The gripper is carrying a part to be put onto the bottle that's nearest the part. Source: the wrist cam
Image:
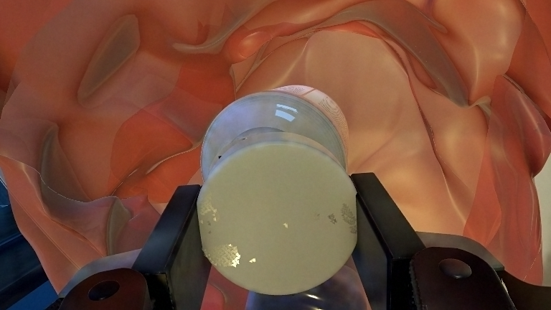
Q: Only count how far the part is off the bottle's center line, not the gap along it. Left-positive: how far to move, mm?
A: 10 mm
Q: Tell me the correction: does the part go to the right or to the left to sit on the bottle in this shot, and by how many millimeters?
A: To the left, 10 millimeters
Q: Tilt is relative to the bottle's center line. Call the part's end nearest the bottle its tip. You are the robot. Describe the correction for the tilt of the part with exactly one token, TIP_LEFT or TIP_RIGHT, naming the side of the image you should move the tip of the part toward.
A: TIP_RIGHT
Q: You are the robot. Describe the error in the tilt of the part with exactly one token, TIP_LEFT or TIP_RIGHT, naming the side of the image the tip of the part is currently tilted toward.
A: TIP_LEFT
